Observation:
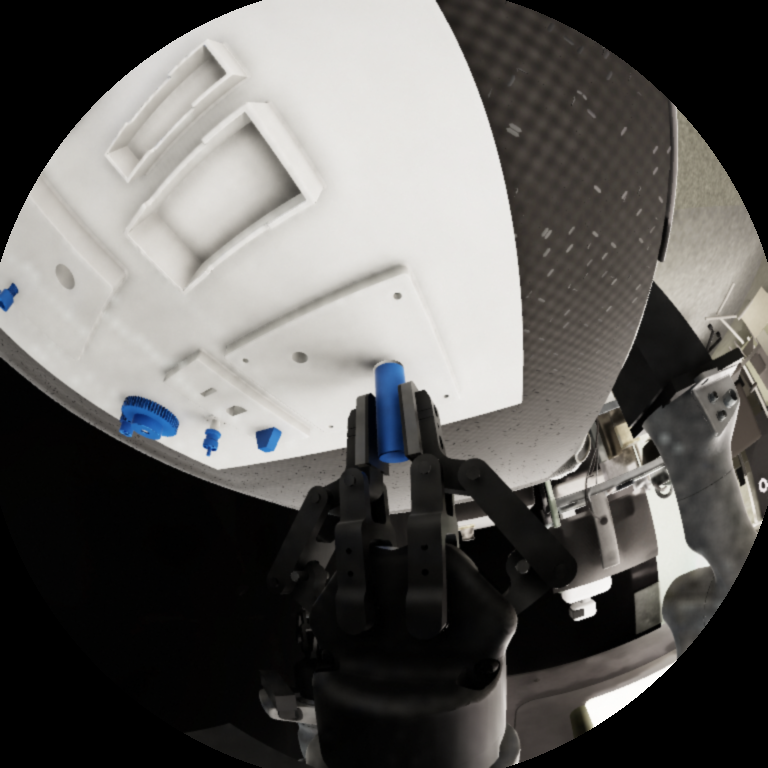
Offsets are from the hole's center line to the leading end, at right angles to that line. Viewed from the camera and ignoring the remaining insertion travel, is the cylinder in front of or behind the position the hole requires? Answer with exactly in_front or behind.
in_front

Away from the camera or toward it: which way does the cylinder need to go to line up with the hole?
away

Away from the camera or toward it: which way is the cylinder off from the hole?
toward
